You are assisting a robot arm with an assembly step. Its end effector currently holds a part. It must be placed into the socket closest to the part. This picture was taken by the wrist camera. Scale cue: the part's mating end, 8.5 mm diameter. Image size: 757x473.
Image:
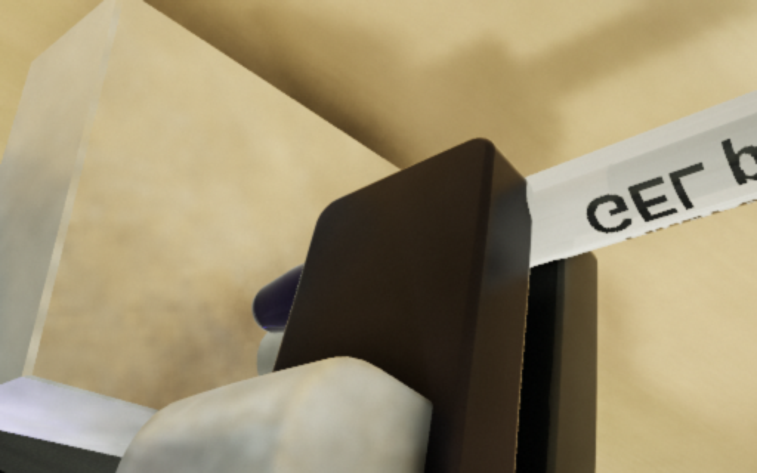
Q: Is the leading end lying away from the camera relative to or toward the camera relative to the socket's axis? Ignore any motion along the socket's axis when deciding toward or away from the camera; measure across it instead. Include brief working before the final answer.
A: Leading end at (264, 312), socket at (289, 367)
Gap along the axis ≈ 2.2 mm
Pushed straight in, it lands at (252, 316)
Its miss has a component of 21.4 px toward the camera
Scale that way ≈ 5.96 px/mm
Offset = 21.4 / 5.96 = 3.6 mm
Final answer: Toward
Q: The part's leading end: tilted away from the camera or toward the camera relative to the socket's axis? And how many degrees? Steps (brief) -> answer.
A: If it were straight, the part would be seen about 44° from end-on
It's seen about 45° from end-on
Its tail end leans 45 - 44 = 1° away from the camera, so its leading end points toward the camera
Final answer: Toward, 1°
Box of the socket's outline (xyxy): [256, 325, 320, 410]
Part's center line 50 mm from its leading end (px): (666, 177)
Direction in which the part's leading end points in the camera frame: [-0.76, 0.28, 0.59]
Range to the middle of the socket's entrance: 10.3 cm
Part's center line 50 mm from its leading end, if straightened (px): (662, 173)
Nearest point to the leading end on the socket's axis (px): (302, 364)
